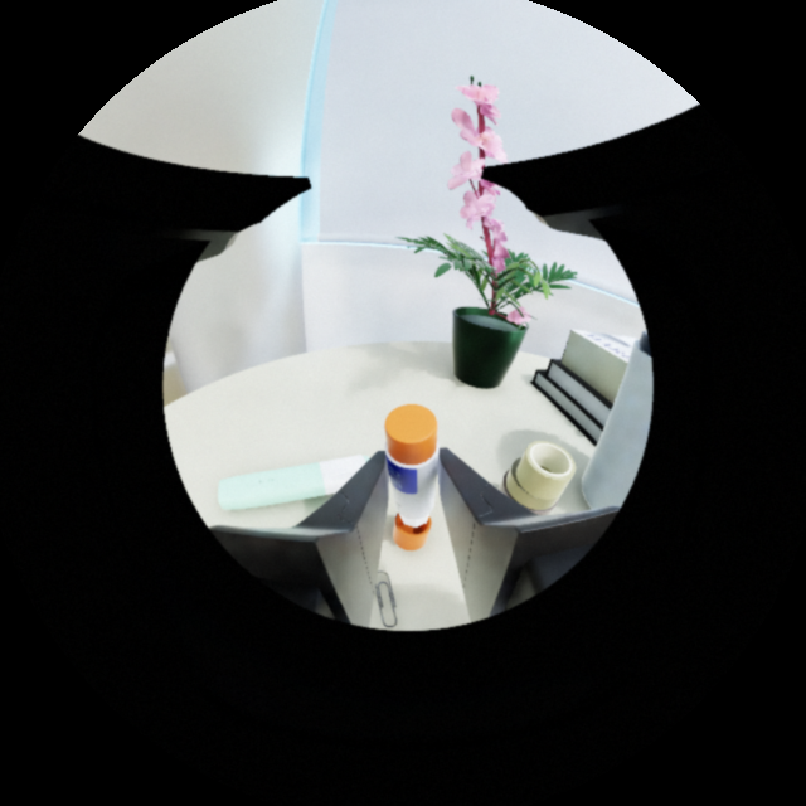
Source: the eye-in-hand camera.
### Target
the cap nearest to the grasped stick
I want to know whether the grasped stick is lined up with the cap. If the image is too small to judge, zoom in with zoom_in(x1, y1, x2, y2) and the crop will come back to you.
zoom_in(350, 400, 500, 550)
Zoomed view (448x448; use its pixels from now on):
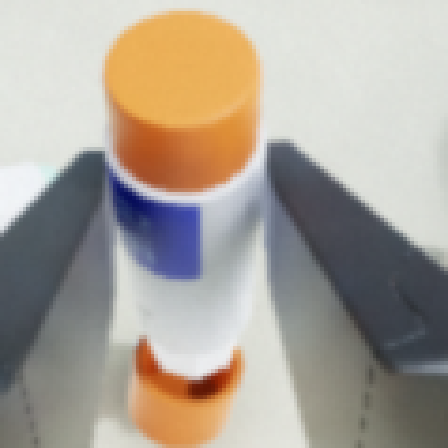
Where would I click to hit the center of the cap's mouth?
(189, 360)
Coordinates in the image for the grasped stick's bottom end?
(193, 338)
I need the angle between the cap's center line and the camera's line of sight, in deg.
34
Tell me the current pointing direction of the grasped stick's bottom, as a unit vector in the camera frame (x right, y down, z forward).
[0.05, 0.71, 0.71]
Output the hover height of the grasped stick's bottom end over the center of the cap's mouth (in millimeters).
8.0
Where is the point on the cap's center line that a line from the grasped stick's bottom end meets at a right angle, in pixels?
(194, 337)
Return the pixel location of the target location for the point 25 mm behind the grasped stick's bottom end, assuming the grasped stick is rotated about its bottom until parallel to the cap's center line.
(211, 254)
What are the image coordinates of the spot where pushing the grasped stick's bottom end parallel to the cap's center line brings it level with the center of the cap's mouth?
(188, 361)
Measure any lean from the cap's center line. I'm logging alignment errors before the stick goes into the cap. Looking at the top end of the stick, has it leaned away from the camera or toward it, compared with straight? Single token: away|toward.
toward
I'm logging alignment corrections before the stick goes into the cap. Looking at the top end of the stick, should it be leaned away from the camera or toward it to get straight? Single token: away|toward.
away
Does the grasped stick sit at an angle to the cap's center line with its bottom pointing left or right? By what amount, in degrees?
5° right
